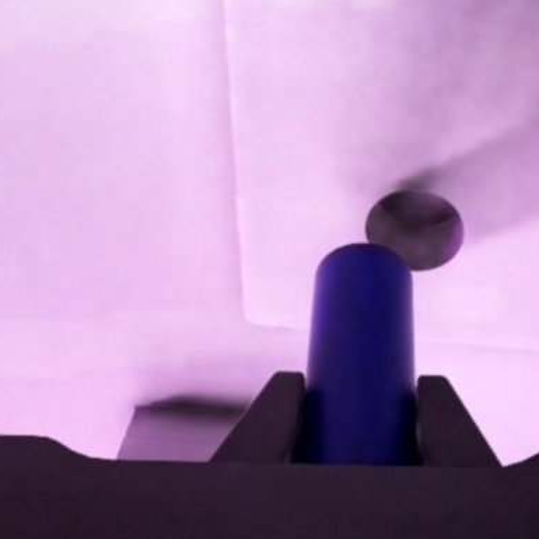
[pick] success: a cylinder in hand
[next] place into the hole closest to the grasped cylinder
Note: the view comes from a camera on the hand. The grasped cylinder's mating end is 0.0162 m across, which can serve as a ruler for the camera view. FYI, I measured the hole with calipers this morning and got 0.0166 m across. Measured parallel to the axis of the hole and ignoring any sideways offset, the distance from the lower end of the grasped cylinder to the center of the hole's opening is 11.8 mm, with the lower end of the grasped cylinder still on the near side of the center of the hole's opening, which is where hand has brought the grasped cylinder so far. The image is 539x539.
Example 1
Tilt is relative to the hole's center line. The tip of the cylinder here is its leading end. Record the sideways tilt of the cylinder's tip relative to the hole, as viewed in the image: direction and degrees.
Left, 5°

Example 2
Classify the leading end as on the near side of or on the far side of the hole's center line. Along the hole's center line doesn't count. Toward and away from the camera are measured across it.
Far side
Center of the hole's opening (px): (414, 231)
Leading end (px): (363, 280)
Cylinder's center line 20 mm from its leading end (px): (359, 362)
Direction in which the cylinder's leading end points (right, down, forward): [0.01, -0.62, 0.79]
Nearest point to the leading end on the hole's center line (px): (409, 273)
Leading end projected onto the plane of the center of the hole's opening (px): (371, 238)
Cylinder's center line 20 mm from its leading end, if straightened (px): (348, 362)
